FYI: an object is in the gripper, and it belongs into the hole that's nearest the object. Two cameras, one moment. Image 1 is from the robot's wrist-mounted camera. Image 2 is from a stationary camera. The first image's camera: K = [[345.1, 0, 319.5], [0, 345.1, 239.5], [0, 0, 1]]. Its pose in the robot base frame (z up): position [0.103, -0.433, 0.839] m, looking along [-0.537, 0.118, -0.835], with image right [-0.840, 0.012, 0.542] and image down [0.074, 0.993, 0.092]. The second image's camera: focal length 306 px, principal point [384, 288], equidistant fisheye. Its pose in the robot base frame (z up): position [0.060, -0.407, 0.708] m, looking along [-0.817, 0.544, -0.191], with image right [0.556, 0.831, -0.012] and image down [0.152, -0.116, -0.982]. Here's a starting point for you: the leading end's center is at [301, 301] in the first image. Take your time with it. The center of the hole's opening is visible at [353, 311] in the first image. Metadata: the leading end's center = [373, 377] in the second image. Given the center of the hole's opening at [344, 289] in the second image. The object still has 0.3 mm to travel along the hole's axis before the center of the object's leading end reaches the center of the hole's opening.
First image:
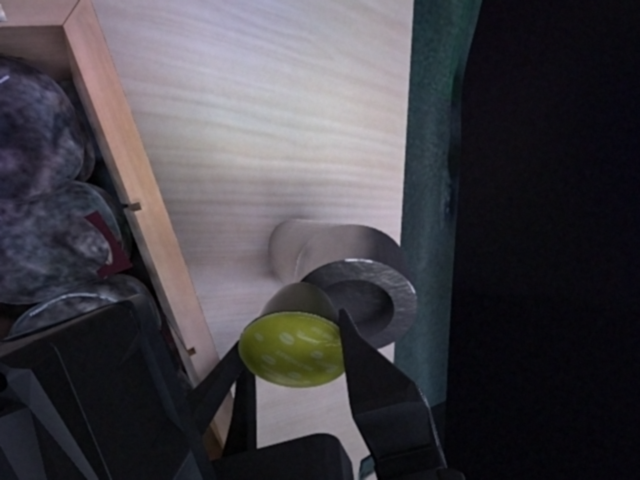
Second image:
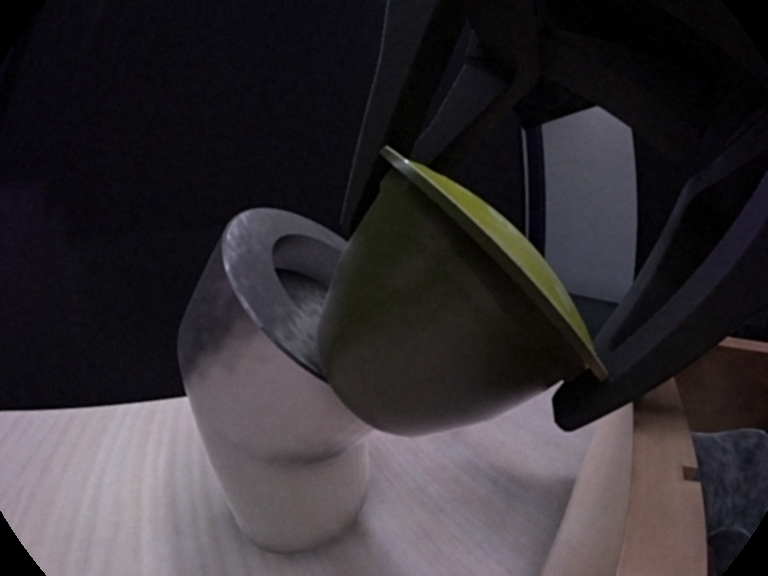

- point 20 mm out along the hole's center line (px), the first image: [354, 339]
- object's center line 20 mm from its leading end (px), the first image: [298, 329]
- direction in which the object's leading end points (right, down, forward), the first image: [0.03, -0.55, 0.84]
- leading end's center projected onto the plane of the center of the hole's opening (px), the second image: [372, 377]
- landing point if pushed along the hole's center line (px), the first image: [301, 300]
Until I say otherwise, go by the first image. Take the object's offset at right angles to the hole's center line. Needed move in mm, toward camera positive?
-6.3 mm
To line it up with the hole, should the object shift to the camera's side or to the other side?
the other side
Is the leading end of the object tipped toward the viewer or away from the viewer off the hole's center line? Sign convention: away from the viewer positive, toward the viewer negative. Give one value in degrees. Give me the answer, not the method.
-1
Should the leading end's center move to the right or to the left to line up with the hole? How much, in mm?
28.8 mm right
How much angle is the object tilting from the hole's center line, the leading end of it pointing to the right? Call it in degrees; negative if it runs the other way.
0
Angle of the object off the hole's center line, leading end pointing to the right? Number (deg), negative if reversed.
0
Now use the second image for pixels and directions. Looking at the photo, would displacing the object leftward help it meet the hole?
Yes
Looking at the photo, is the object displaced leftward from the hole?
No
